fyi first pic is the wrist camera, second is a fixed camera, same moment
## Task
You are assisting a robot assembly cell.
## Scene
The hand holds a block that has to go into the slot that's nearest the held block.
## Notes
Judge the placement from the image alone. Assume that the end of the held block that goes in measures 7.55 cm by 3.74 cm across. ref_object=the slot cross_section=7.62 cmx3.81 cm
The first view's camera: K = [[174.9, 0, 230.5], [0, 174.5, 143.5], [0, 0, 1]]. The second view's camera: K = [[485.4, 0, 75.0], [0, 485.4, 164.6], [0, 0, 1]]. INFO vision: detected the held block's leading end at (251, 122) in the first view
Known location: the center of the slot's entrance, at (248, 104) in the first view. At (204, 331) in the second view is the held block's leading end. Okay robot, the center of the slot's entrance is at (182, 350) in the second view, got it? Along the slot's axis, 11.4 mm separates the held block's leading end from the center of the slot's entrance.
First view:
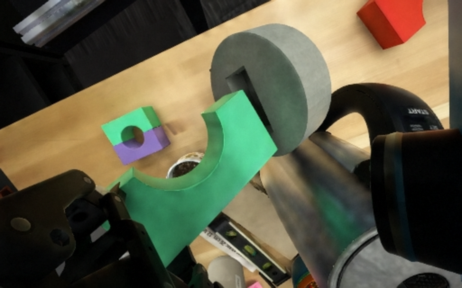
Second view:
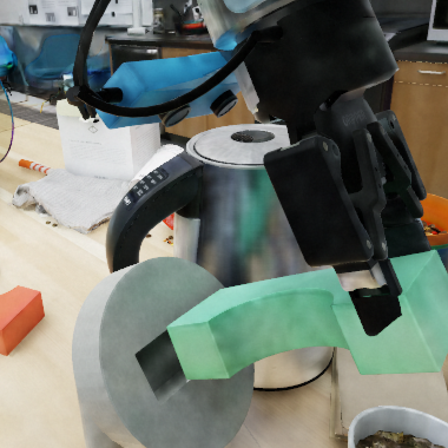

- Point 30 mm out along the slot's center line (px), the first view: (228, 115)
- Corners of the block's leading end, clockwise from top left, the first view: (224, 95), (242, 88), (278, 149), (256, 146)
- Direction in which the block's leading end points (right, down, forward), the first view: [0.69, -0.64, 0.34]
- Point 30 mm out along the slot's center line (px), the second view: (209, 348)
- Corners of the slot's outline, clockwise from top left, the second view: (133, 354), (201, 302), (226, 347), (160, 406)
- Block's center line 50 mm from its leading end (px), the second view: (264, 323)
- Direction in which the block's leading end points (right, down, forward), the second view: [-0.61, 0.34, 0.72]
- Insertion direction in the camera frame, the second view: [-0.44, 0.37, 0.82]
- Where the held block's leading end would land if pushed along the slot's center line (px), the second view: (194, 332)
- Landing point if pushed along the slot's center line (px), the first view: (257, 117)
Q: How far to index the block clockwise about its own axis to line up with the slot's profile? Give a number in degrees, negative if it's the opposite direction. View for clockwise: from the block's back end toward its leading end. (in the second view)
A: -5
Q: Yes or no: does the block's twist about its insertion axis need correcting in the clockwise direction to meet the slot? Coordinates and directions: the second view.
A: No
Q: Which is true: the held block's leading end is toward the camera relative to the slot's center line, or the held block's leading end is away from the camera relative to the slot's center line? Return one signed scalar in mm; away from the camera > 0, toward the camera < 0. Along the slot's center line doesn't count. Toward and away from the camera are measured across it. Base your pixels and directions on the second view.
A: 13.7
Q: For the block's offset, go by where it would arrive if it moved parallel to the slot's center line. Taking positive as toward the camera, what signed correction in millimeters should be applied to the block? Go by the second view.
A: +13.7 mm
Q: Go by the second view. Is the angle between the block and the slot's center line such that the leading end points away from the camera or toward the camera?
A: Toward
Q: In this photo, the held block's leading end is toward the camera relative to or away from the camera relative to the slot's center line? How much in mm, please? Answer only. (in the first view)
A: Toward, 2.6 mm
